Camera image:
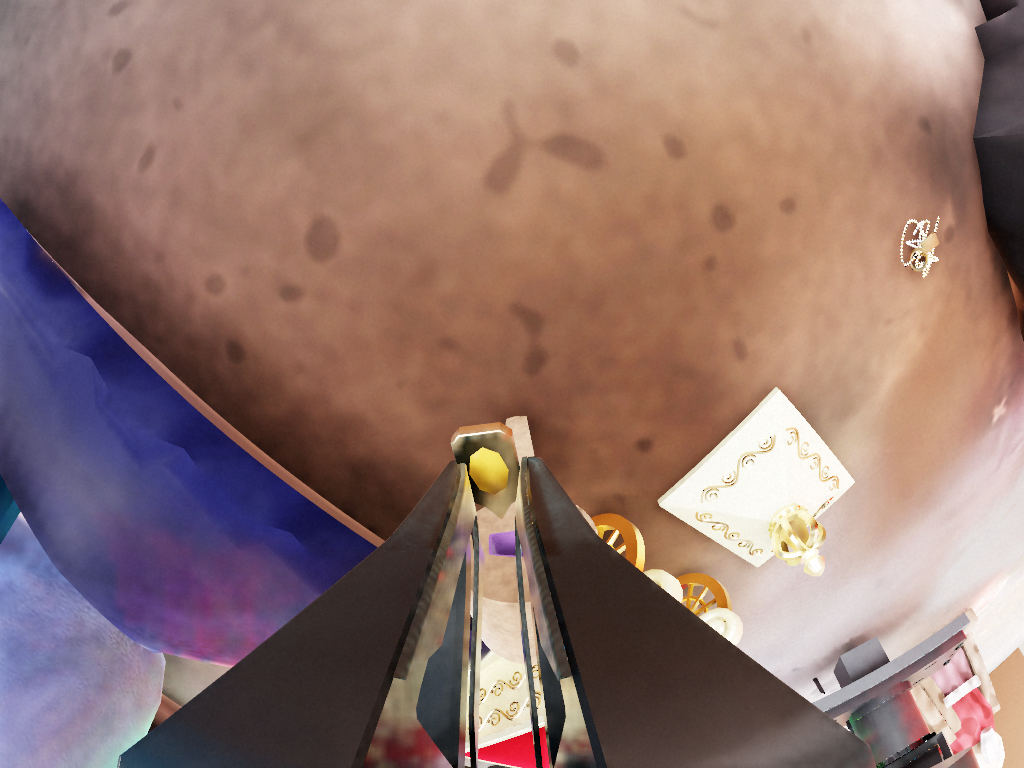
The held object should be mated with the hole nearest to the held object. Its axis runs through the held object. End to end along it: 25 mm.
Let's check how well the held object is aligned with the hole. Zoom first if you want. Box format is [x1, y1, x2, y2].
[350, 340, 720, 710]
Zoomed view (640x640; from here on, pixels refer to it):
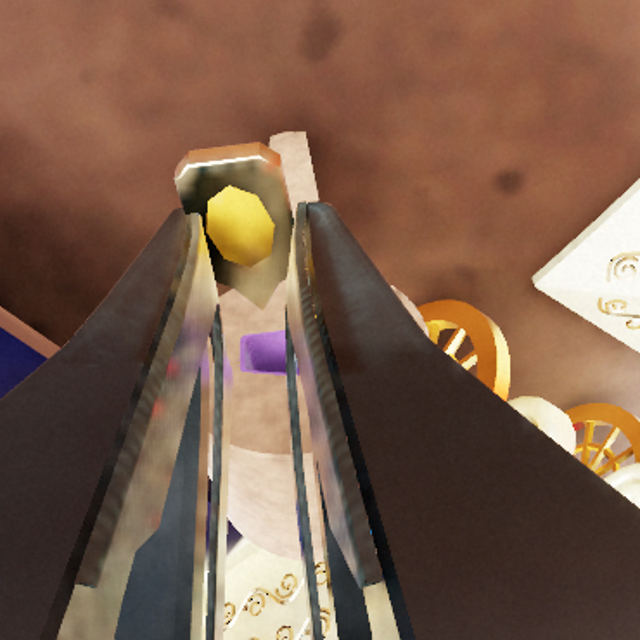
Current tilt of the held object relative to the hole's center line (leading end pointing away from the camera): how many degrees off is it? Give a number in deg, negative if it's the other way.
3
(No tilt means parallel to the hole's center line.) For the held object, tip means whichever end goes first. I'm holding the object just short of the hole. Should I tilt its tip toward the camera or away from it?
Toward the camera.
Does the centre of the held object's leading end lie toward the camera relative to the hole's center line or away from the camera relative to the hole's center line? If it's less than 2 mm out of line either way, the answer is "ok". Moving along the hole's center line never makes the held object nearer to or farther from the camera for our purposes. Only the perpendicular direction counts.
toward
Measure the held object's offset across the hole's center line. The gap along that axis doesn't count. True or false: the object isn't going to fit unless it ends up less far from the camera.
False
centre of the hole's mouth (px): [299, 351]
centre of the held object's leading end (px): [263, 305]
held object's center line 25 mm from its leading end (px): [224, 152]
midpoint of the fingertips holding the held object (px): [247, 250]
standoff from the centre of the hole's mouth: 23.4 mm
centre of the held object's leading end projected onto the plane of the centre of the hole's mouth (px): [291, 413]
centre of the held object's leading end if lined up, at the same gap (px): [275, 241]
